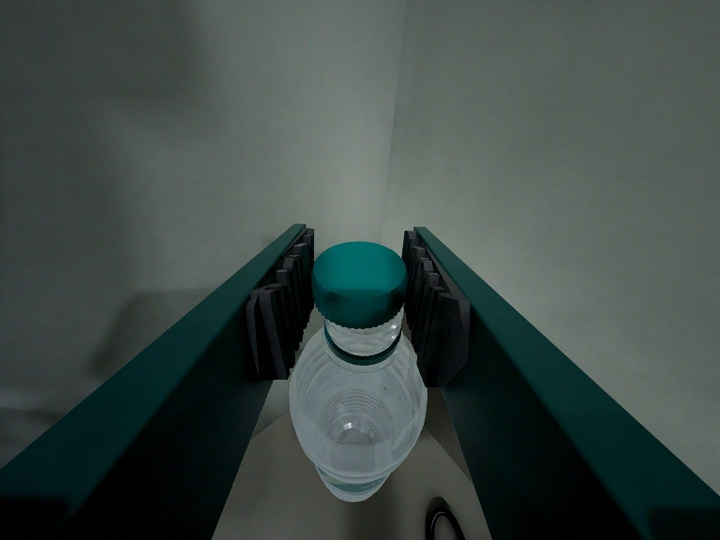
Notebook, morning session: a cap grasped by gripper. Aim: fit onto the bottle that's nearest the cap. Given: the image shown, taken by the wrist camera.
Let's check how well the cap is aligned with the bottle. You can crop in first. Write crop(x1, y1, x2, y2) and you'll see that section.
crop(280, 240, 430, 390)
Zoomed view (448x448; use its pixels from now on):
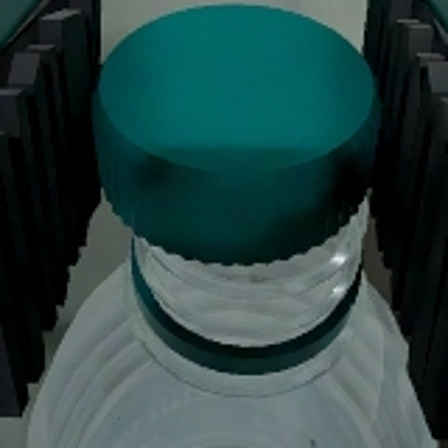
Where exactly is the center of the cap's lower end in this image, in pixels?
(235, 155)
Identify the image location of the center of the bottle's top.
(250, 189)
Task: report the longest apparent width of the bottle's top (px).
238
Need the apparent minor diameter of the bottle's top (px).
184
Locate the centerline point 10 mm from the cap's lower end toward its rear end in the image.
(236, 89)
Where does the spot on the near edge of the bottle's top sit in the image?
(246, 296)
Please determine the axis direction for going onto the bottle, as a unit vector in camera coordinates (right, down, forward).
[-0.03, 0.75, 0.66]
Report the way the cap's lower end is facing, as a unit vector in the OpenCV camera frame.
[-0.02, 0.78, 0.62]
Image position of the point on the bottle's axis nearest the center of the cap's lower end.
(252, 173)
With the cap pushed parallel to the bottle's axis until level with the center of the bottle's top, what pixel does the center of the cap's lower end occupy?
(234, 171)
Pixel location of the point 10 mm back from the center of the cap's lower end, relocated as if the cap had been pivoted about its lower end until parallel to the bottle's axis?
(237, 92)
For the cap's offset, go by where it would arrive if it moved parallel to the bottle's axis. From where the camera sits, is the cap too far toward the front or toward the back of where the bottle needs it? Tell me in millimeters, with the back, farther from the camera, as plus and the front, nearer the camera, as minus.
+3 mm
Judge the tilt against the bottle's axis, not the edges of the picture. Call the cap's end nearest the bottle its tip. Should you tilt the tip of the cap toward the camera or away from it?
away
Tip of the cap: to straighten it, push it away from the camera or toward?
Away
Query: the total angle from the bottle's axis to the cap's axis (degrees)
3
